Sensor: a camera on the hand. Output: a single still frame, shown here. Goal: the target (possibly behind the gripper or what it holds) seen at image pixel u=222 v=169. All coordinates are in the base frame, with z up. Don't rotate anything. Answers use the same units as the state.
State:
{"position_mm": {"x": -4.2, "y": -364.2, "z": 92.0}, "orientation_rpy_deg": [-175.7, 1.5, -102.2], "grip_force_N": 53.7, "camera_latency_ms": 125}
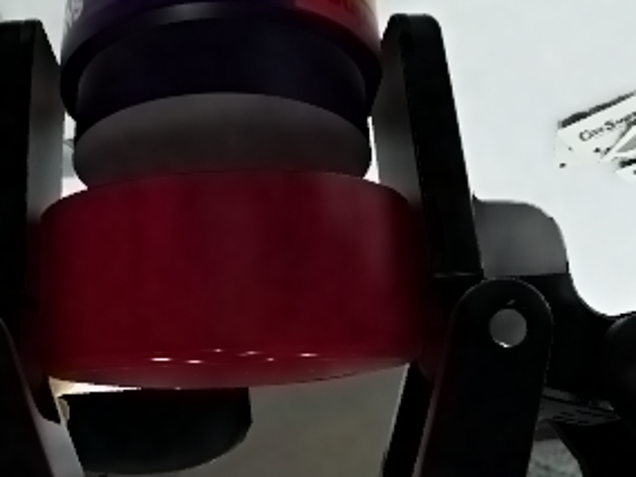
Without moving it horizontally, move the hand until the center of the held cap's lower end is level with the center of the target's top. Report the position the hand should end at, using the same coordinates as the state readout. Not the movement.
{"x": -4.2, "y": -364.2, "z": 83.8}
